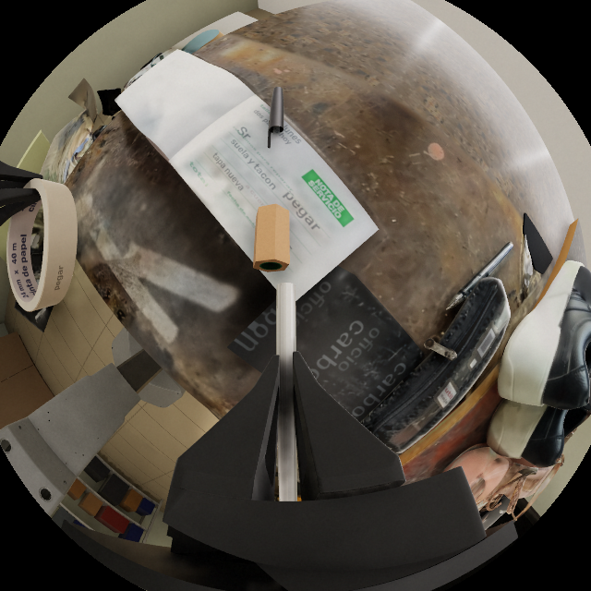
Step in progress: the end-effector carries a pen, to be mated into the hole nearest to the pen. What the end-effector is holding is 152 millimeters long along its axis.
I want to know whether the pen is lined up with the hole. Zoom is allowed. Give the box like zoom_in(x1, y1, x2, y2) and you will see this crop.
zoom_in(220, 240, 330, 350)
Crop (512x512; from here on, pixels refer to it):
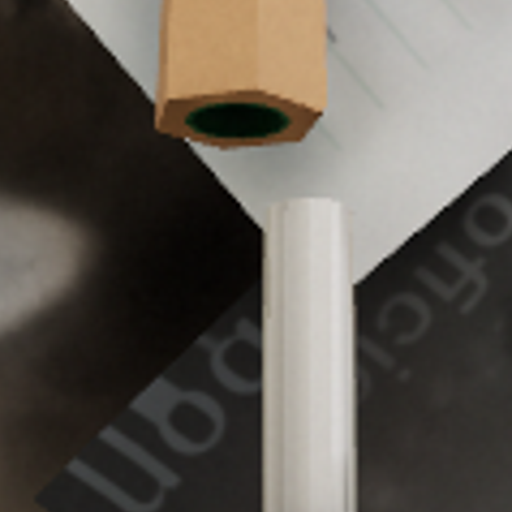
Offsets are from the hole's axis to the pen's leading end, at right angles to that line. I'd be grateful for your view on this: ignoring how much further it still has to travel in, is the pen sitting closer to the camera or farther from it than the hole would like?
closer
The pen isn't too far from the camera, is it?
No, it isn't.
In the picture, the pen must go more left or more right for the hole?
More left
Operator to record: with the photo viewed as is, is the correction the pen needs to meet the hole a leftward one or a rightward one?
Leftward
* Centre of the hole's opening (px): (237, 121)
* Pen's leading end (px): (309, 210)
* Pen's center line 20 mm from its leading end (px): (309, 383)
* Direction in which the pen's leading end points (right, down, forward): [-0.01, -0.97, 0.24]
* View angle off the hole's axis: 69°
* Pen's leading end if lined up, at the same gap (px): (236, 216)
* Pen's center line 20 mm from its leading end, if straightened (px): (310, 383)
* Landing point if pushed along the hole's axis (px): (309, 114)
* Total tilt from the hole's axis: 1°
